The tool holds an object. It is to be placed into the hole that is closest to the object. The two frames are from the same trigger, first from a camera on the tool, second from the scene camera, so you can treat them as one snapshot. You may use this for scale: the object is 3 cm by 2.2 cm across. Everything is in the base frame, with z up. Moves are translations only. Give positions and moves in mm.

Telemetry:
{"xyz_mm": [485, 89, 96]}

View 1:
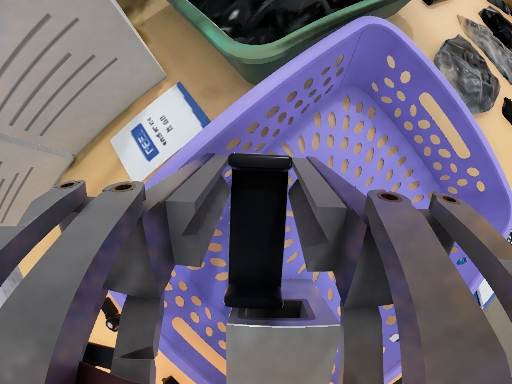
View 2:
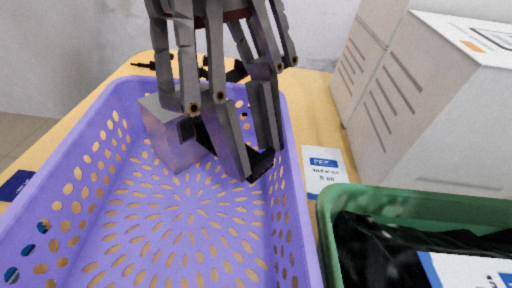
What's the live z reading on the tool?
96
